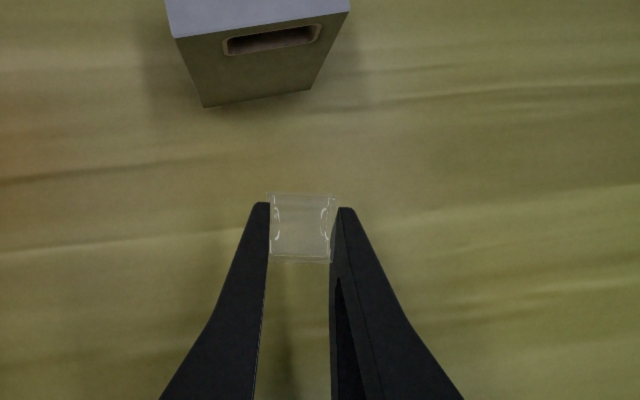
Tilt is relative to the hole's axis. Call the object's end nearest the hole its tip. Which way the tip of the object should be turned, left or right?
It should be turned to the left.

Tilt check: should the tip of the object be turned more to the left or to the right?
left

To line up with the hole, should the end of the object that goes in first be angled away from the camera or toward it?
away

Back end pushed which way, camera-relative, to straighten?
Toward the camera.
